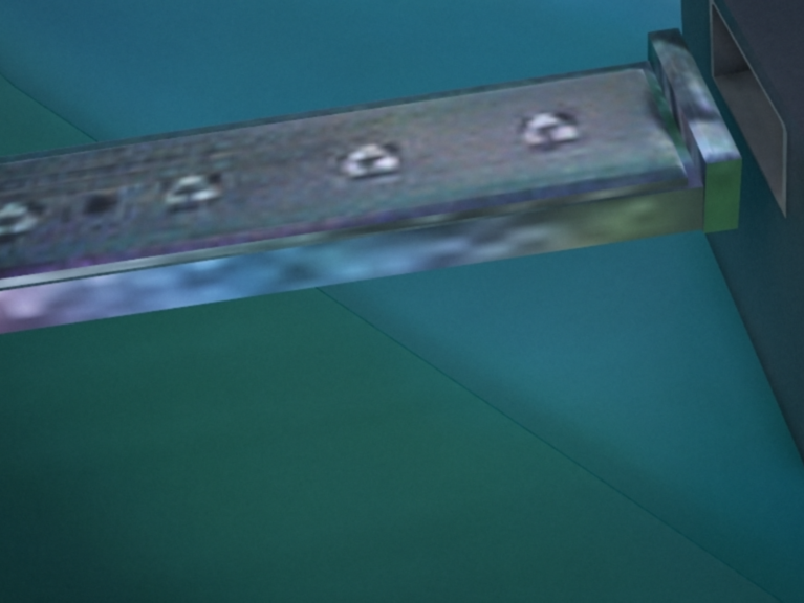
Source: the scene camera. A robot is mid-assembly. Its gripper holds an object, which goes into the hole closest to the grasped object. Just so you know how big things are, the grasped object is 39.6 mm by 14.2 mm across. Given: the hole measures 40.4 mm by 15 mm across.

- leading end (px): [706, 121]
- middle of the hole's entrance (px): [745, 99]
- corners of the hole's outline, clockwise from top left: [711, 1], [783, 125], [782, 208], [714, 77]
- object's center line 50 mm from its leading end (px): [407, 166]
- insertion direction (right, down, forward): [0.98, -0.18, -0.04]
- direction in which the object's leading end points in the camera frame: [0.99, -0.15, 0.00]
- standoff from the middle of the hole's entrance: 5.9 mm
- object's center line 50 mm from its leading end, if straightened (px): [409, 178]
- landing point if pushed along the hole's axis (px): [742, 114]
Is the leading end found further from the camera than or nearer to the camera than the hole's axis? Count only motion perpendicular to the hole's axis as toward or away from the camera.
further
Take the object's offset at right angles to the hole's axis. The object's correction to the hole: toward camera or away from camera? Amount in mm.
Toward camera, 3.7 mm.
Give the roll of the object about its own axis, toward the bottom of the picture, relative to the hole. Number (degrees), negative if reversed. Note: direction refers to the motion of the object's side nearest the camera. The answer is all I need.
+2
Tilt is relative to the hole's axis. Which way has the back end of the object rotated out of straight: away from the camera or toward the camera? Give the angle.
Toward the camera, 2°
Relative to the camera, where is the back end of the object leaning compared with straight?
Toward the camera
